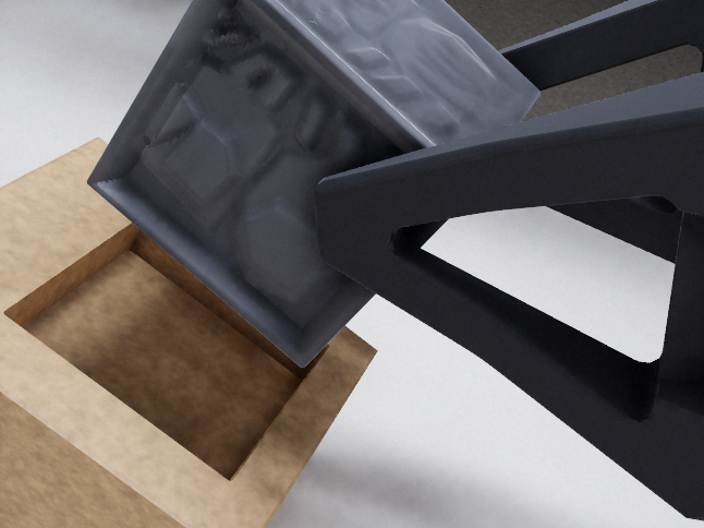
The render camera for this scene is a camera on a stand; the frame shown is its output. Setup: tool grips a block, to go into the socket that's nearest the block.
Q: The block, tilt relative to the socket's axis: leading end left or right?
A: left
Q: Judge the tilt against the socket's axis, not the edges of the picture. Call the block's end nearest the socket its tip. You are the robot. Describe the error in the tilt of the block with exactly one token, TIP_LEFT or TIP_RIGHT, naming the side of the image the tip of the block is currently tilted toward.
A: TIP_LEFT
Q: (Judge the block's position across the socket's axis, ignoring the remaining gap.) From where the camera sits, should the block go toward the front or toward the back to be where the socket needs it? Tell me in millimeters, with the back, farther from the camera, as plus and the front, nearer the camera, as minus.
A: -3 mm
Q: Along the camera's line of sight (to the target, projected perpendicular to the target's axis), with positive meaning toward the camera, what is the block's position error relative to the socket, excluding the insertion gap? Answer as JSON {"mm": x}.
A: {"mm": -3}
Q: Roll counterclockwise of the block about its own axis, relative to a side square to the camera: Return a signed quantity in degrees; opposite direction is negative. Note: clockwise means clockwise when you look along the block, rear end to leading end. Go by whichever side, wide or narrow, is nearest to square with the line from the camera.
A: -6
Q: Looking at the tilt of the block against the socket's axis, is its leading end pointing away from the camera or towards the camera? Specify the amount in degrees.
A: 4° away
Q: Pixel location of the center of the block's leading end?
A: (258, 220)
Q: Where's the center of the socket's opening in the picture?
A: (186, 331)
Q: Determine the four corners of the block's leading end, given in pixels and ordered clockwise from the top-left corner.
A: (83, 183), (223, 97), (394, 249), (302, 370)
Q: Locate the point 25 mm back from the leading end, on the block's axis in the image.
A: (320, 141)
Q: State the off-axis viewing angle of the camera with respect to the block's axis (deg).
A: 53
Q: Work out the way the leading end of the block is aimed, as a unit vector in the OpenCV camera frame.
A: [-0.59, 0.57, 0.57]
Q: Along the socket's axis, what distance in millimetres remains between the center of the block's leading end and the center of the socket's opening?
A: 35 mm
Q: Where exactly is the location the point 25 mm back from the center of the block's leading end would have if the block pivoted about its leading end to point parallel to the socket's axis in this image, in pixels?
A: (316, 132)
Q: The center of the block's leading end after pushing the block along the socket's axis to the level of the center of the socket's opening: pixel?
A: (191, 325)
